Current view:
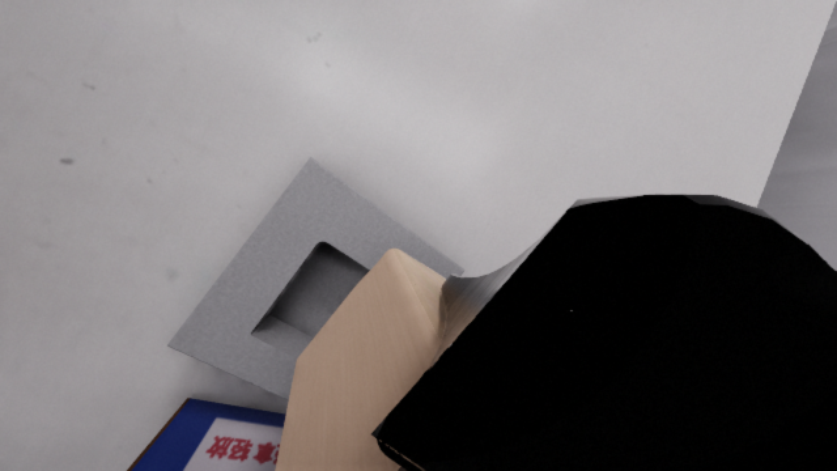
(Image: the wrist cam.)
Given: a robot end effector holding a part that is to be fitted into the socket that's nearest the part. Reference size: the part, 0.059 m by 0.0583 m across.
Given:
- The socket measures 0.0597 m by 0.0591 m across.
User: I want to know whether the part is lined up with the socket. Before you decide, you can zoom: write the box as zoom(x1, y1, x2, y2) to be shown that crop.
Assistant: zoom(170, 31, 610, 471)
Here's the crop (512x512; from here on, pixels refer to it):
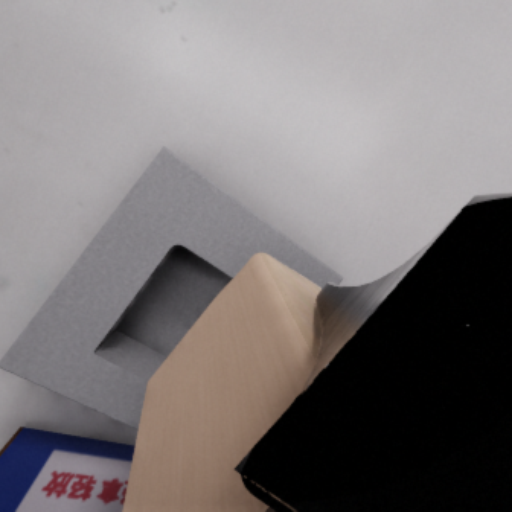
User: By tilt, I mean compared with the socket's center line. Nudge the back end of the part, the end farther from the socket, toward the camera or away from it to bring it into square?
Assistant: Toward the camera
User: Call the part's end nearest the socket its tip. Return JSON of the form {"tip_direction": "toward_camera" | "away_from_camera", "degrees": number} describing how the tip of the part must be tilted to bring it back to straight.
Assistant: {"tip_direction": "away_from_camera", "degrees": 15}
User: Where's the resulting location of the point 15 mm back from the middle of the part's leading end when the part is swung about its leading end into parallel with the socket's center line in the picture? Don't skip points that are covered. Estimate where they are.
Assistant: [276, 370]
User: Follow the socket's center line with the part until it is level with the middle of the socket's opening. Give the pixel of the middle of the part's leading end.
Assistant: [257, 313]
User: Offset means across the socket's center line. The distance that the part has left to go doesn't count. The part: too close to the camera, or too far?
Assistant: Too close
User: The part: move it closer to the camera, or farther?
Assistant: Farther
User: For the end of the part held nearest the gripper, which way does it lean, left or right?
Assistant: right
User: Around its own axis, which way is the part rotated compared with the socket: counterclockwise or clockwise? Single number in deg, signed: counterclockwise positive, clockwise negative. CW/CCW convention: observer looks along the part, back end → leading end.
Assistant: -1
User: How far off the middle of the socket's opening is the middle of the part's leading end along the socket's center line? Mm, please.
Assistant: 35.2 mm
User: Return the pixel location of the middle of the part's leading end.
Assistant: [268, 347]
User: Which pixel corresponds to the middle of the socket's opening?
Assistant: [192, 329]
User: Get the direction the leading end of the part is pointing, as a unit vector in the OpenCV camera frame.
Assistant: [-0.30, -0.34, 0.89]
